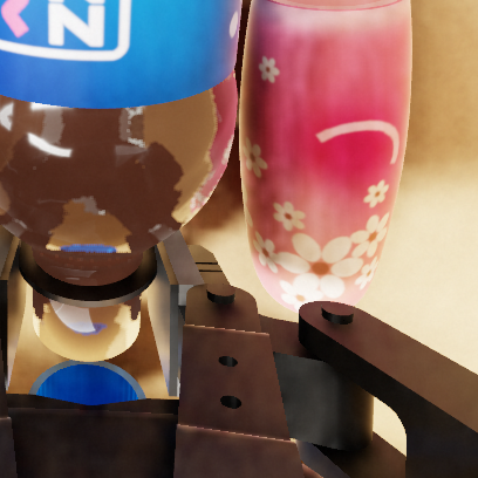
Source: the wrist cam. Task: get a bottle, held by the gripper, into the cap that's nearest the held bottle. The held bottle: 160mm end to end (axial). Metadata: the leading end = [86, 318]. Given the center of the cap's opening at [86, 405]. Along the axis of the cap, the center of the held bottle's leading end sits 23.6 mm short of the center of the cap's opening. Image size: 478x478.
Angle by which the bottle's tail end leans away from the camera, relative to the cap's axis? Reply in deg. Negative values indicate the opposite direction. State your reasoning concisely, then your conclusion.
If it were straight, the bottle would be seen about 49° from end-on
It's seen about 47° from end-on
Its tail end leans 49 - 47 = 2° toward the camera, so its leading end points away from the camera
So: -2
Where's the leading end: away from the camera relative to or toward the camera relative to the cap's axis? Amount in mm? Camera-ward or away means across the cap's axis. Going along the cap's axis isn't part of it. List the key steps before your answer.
Leading end at [86, 318], cap at [86, 405]
Gap along the axis ≈ 23.6 mm
Pushed straight in, it lands at [86, 397]
Its miss has a component of 8.1 px away from the camera
Scale that way ≈ 3.37 px/mm
Offset = 8.1 / 3.37 = 2.4 mm
So: away, 2.4 mm
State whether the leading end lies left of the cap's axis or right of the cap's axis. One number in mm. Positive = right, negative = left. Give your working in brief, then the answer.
Leading end at [86, 318], cap at [86, 405]
Gap along the axis ≈ 23.6 mm
Pushed straight in, it lands at [86, 397]
Its miss has a component of 0.8 px left
Scale that way ≈ 4.07 px/mm
Offset = 0.8 / 4.07 = 0.2 mm
So: -0.2
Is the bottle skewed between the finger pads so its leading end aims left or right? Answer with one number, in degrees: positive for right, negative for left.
-1
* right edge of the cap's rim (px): [140, 407]
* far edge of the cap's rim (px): [86, 364]
